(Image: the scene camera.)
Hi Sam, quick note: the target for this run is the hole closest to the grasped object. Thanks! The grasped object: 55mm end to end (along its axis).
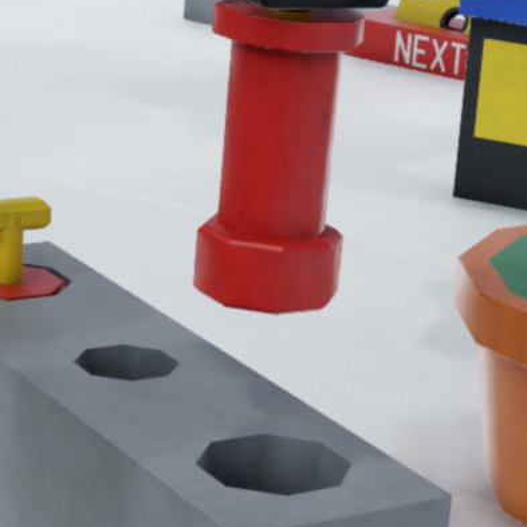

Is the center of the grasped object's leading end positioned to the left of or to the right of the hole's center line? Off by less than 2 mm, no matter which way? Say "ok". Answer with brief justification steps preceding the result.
Leading end at [265, 294], hole at [274, 463]
Gap along the axis ≈ 26.3 mm
Pushed straight in, it lands at [253, 467]
Its miss has a component of 20.3 px left
Scale that way ≈ 6.88 px/mm
Offset = 20.3 / 6.88 = 3.0 mm
Answer: left
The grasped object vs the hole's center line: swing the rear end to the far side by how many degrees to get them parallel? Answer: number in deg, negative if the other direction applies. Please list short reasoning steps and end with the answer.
If it were straight, the grasped object would be seen about 72° from end-on
It's seen about 73° from end-on
Its rear end leans 73 - 72 = 1° to the far side, so its leading end points to the near side
Answer: -1
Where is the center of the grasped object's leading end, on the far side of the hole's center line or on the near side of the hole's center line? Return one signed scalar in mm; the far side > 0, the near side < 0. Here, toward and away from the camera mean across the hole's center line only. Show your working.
Leading end at [265, 294], hole at [274, 463]
Gap along the axis ≈ 26.3 mm
Pushed straight in, it lands at [253, 467]
Its miss has a component of 5.2 px to the near side
Scale that way ≈ 2.65 px/mm
Offset = 5.2 / 2.65 = 2.0 mm
Answer: -2.0
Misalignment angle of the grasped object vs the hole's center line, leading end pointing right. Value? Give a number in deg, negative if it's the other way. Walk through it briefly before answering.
Leading end at [265, 294]
30 mm back along its center line: [283, 82]
If it were straight, that would be at [279, 83]
The difference has a component of 4.2 px right
At about 7.42 px/mm, that's 4.2 / 7.42 = 0.6 mm
Its rear end leans asin(0.6 / 30) = 1° that way, so its leading end points left
Answer: -1
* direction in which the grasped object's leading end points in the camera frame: [-0.11, 0.93, 0.34]
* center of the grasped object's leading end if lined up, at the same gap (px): [286, 292]
